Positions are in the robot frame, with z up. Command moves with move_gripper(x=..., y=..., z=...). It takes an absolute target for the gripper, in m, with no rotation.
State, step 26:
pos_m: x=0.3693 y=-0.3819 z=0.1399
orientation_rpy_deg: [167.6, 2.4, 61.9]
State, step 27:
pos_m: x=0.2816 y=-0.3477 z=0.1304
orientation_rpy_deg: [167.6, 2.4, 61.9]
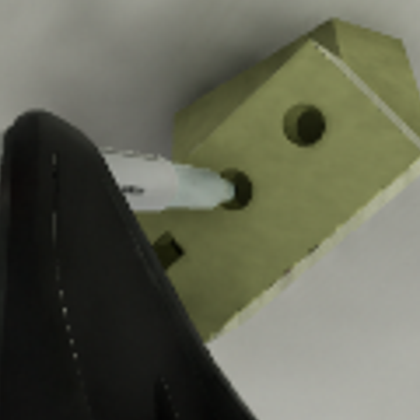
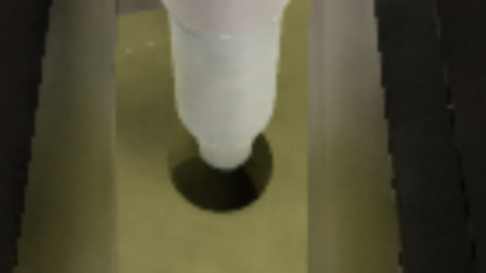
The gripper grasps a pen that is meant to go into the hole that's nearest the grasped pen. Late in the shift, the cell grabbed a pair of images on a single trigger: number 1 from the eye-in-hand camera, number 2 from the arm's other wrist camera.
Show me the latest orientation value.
[167.6, 2.4, 61.9]

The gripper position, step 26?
x=0.3693 y=-0.3819 z=0.1399
